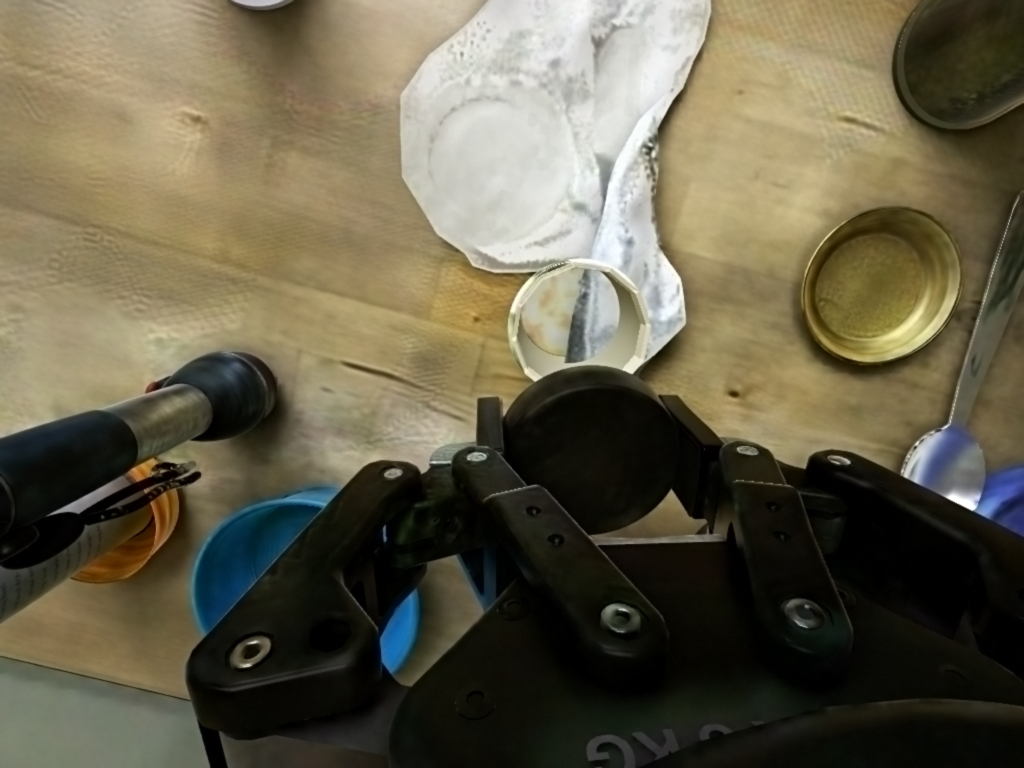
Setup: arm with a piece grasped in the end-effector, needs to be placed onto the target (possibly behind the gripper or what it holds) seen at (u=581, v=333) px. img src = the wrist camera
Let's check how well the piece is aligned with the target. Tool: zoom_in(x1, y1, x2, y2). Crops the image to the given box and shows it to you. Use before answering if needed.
zoom_in(270, 200, 740, 670)
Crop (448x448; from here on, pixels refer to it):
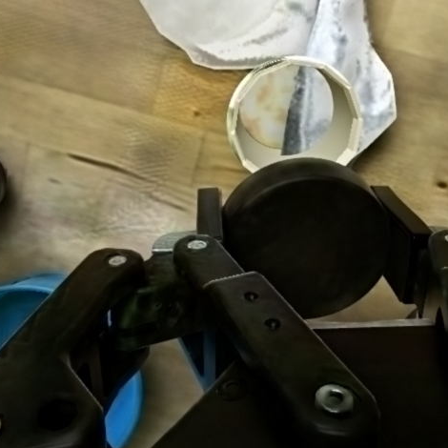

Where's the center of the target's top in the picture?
(296,127)

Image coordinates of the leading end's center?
(298,230)

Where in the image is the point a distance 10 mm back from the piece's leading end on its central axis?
(305,248)

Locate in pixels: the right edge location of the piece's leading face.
(378,226)

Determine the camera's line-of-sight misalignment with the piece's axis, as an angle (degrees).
34°

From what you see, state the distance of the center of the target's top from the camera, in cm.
17.4 cm

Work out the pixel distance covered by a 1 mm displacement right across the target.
2.9

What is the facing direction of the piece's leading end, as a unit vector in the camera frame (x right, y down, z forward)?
[-0.07, -0.44, 0.90]

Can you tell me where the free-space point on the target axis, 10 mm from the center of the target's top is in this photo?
(299,130)

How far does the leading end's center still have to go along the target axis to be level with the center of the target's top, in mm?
Unclear from nearly end-on: about 7 to 26 mm. A side view would settle it.

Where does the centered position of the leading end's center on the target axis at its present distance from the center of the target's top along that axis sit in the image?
(303,135)

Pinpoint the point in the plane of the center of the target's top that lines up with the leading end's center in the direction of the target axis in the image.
(292,211)

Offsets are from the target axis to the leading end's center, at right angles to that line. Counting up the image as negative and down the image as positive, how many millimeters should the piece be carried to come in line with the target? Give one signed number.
-30 mm

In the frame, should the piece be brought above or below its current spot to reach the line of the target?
Above

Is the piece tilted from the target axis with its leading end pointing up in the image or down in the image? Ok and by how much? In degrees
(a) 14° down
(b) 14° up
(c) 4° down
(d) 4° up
b

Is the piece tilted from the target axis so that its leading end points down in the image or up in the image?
up

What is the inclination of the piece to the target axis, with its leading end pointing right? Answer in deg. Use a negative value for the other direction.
-5

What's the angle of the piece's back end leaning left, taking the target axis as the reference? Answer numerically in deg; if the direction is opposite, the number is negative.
-5
